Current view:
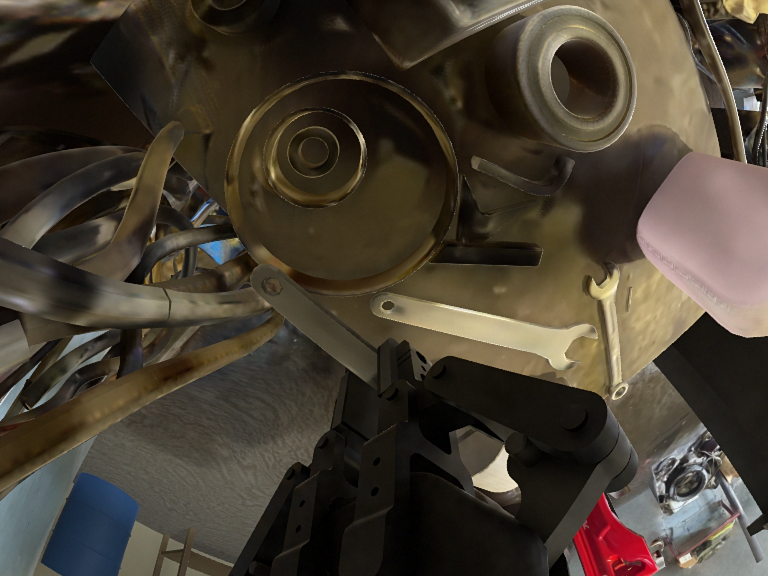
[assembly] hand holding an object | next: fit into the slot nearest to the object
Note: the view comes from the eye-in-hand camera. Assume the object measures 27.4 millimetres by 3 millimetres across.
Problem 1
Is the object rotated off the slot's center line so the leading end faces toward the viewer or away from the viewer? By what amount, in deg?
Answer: 0°
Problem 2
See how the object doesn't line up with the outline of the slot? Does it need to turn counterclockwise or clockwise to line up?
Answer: counterclockwise
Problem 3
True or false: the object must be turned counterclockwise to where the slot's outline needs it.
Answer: True
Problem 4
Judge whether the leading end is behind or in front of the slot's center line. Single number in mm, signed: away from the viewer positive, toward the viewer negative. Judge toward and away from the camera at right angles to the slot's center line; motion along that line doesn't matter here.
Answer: -4.0
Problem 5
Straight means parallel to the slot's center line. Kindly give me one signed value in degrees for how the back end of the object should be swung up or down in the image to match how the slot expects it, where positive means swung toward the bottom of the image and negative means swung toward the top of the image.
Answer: +5°
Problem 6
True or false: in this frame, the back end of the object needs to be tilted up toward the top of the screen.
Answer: False
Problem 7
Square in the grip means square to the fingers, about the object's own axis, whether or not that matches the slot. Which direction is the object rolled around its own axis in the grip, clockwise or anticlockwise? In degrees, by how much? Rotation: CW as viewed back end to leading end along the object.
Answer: Clockwise, 6°
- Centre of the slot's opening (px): (468, 433)
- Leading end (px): (464, 435)
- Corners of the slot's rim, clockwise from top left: (449, 443), (487, 416), (489, 422), (450, 449)
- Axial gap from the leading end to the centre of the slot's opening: 6.7 mm
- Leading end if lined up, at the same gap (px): (461, 429)
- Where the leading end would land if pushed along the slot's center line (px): (471, 439)
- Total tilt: 5°
